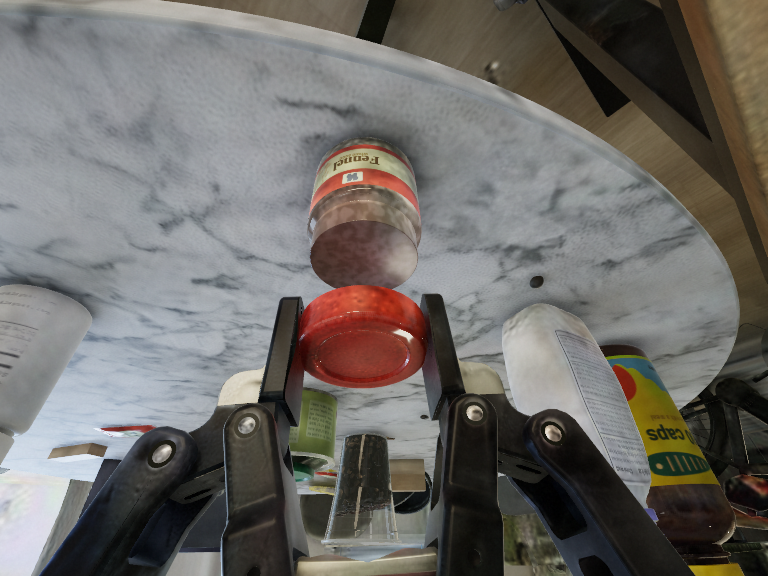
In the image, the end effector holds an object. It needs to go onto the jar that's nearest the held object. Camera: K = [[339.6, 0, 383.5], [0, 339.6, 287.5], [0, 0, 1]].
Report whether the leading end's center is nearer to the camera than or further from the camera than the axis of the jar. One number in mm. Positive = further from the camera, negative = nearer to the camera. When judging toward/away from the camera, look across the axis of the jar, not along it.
11
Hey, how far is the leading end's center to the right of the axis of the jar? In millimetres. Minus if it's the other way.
0
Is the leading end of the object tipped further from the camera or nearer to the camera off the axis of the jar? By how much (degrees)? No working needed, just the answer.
5.3° further
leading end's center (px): (363, 327)
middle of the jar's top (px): (364, 262)
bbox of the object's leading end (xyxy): [300, 284, 424, 360]
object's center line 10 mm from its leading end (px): (363, 351)
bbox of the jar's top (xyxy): [309, 220, 418, 294]
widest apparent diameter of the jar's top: 109 px
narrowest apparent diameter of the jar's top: 74 px
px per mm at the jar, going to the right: 2.7
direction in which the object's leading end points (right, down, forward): [-0.04, -0.73, 0.69]
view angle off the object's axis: 53.1°
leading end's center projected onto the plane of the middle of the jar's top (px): (363, 280)
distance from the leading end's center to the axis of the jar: 11 mm
